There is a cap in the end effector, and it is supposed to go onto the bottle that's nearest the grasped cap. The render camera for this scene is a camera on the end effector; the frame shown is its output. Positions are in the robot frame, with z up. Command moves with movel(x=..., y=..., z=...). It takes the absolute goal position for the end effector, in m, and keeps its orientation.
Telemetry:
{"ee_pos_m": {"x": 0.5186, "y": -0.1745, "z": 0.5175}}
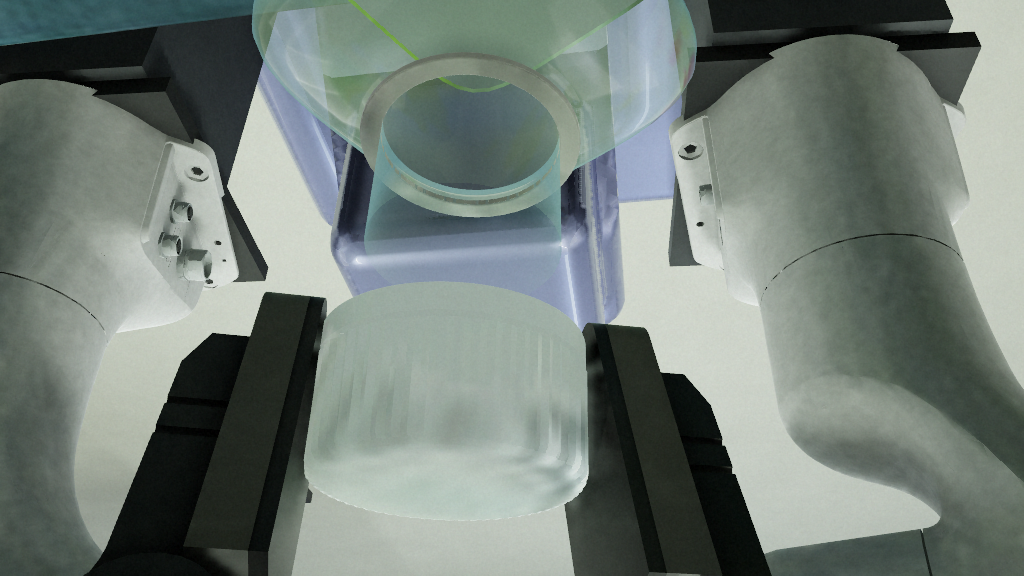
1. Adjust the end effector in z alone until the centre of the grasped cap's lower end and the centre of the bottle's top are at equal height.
movel(x=0.5186, y=-0.1745, z=0.4833)

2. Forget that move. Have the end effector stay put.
movel(x=0.5186, y=-0.1745, z=0.5175)
